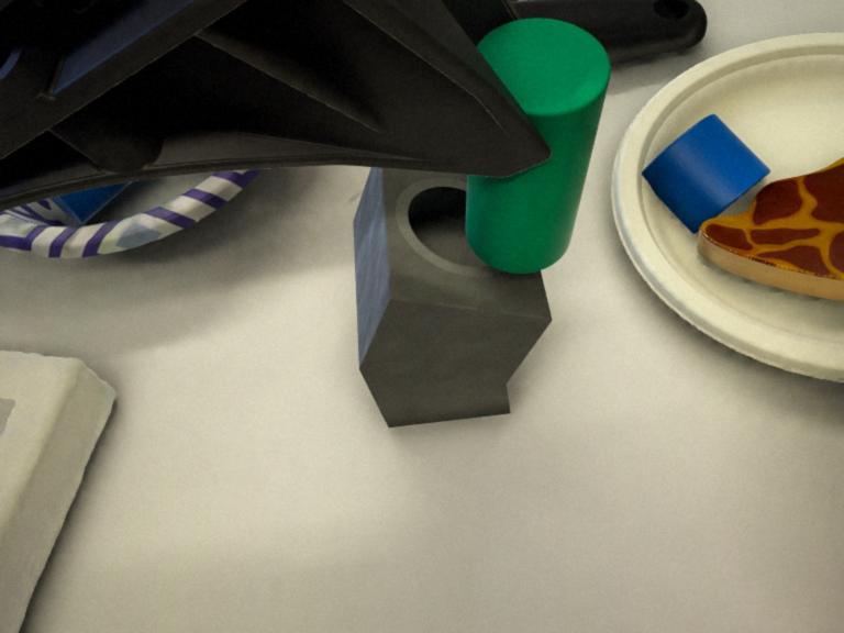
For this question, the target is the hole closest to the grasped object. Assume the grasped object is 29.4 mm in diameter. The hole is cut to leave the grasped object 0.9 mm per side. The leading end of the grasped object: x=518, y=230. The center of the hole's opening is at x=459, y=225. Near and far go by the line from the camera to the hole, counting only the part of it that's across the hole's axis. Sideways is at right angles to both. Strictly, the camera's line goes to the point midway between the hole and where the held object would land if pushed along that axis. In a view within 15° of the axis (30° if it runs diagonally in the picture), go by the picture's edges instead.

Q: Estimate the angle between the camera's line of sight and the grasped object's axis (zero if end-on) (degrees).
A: 37 deg
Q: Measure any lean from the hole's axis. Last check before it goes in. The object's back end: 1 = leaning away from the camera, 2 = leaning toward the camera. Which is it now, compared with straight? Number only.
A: 2
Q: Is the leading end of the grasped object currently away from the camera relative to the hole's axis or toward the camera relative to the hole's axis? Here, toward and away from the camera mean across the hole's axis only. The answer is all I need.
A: Toward
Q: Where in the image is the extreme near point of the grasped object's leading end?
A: x=501, y=271
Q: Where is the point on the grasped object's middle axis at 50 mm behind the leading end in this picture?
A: x=536, y=95
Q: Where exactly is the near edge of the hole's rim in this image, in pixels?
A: x=441, y=257
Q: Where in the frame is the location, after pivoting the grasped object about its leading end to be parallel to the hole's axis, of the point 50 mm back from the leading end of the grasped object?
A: x=604, y=81
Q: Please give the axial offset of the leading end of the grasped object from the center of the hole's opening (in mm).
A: 9.6 mm
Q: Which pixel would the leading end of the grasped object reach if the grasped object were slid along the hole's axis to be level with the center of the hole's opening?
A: x=505, y=252
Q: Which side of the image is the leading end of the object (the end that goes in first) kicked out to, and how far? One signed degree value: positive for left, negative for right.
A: -14°
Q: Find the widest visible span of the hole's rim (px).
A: 108 px
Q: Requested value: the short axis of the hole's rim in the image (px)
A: 71 px
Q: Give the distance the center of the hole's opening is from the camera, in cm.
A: 22.2 cm
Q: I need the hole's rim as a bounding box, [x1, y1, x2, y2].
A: [407, 186, 509, 266]
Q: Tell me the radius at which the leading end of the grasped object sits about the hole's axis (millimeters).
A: 15.3 mm
